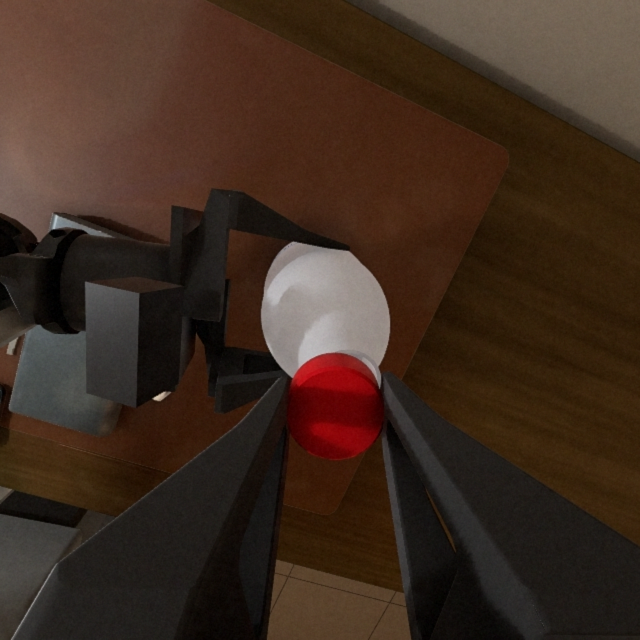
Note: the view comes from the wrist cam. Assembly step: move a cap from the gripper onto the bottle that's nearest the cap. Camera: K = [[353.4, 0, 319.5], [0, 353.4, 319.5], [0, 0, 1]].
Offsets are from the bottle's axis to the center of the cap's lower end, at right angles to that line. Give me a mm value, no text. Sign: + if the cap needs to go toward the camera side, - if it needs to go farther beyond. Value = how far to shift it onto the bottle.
2
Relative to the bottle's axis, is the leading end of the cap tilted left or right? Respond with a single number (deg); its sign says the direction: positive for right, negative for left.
3
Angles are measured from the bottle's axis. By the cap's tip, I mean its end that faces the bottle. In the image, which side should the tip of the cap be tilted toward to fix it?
Left
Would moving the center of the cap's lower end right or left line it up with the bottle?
Right
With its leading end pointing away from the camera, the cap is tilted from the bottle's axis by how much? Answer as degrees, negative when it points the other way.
5
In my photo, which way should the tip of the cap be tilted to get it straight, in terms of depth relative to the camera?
Toward the camera
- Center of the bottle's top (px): (346, 382)
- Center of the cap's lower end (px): (334, 395)
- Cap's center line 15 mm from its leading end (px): (335, 415)
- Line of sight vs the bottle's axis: 26 degrees
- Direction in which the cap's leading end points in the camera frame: [0.01, -0.18, 0.98]
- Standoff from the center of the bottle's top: 2 mm
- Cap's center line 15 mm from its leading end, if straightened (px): (339, 418)
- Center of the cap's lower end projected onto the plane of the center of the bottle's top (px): (333, 392)
